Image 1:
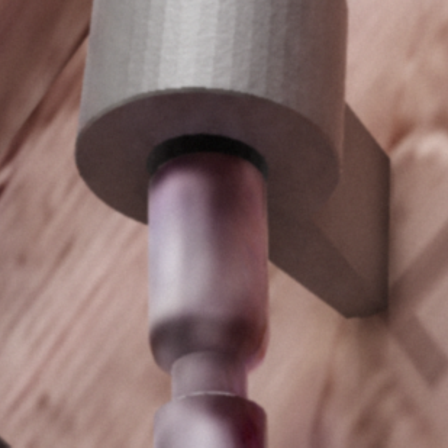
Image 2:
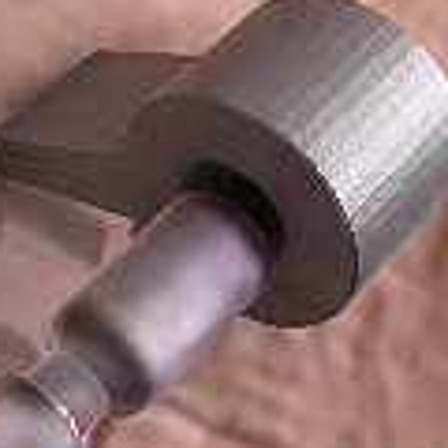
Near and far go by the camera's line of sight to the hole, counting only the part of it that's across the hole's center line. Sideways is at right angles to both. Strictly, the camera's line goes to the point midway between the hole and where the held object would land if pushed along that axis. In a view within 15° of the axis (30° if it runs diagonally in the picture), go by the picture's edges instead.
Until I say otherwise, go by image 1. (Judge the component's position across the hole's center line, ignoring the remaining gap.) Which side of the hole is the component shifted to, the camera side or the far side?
The camera side, 2 mm.
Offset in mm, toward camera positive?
2 mm
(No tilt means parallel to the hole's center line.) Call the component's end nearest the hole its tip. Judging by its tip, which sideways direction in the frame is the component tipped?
Left
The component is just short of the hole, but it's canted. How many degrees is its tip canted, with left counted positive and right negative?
+5°
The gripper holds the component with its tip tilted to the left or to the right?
The tip is tilted to the left.
